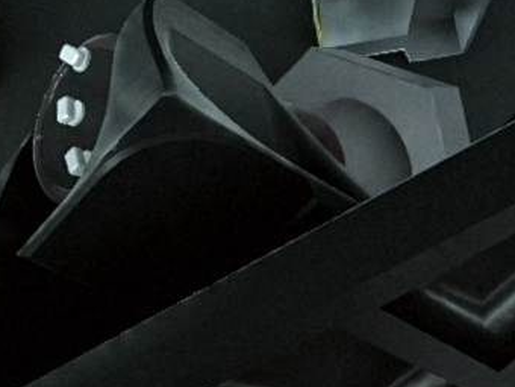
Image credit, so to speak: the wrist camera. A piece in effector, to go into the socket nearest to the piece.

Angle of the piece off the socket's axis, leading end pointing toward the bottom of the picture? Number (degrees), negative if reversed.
18
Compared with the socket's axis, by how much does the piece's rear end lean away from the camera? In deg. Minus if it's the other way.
12
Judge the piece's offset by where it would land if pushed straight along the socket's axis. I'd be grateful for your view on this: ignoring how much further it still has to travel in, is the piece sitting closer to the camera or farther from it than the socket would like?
farther
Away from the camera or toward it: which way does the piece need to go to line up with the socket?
toward
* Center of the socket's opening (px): [335, 178]
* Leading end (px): [290, 184]
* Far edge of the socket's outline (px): [265, 190]
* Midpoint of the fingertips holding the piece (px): [128, 101]
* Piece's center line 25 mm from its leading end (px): [197, 153]
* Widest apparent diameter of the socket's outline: 166 px
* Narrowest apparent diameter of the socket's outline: 147 px
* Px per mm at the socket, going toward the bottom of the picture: 5.0
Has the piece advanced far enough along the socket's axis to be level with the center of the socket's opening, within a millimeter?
No
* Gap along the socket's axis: 13 mm
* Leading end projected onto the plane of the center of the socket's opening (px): [321, 178]
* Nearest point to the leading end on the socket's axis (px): [305, 183]
